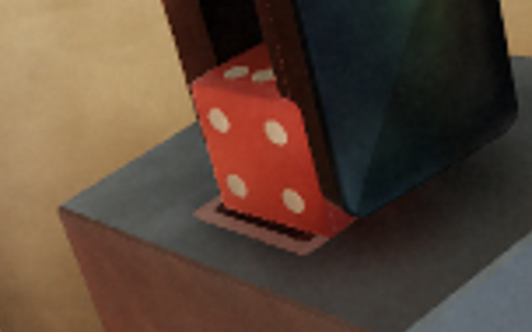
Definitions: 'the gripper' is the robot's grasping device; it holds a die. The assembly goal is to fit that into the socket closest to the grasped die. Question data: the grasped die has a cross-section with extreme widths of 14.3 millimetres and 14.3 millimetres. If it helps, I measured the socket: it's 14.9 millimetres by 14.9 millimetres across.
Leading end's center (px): (321, 188)
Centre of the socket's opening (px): (310, 188)
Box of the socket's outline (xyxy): [211, 141, 414, 243]
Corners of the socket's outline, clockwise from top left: (211, 210), (314, 141), (414, 165), (306, 243)
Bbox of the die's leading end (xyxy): [221, 140, 424, 242]
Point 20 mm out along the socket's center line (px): (251, 9)
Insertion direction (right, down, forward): [0.32, 0.90, 0.30]
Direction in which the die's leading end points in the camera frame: [0.26, 0.90, 0.35]
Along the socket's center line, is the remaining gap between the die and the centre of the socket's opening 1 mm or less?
Yes
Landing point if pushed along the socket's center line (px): (324, 196)
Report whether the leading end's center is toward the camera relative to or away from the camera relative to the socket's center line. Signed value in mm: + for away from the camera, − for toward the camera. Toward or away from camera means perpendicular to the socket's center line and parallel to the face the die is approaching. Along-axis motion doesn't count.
-2
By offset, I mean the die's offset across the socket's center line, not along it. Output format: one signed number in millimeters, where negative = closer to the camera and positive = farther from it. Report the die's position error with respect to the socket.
-2
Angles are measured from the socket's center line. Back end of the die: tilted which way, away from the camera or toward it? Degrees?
Toward the camera, 3°
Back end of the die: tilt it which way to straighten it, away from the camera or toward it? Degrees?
Away from the camera, 3°
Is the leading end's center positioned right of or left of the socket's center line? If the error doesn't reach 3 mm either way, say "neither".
neither
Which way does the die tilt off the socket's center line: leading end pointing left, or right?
Left
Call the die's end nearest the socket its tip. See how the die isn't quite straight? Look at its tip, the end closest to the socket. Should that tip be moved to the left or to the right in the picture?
Right
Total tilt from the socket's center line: 5°
